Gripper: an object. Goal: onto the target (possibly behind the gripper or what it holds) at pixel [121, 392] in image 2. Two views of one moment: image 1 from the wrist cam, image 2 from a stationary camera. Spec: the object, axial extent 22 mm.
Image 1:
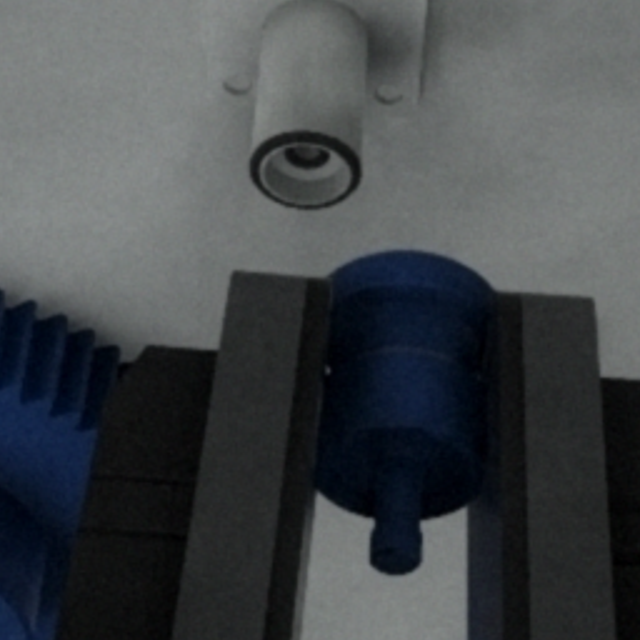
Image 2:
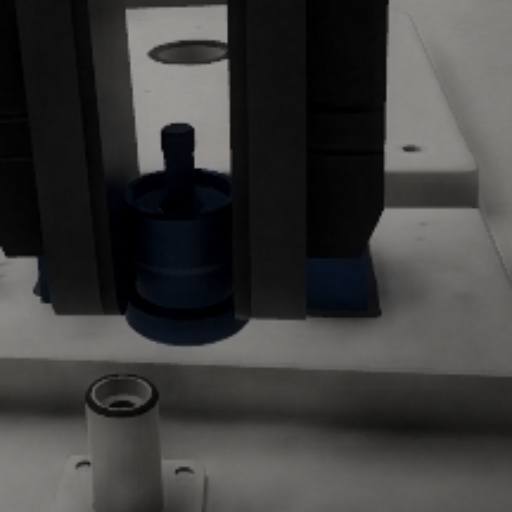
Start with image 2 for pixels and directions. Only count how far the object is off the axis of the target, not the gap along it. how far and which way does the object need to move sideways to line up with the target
7.8 mm left
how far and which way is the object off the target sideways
7.8 mm right
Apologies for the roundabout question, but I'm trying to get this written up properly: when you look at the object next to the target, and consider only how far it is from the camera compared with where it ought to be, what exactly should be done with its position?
Move it farther from the camera
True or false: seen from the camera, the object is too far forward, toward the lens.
True
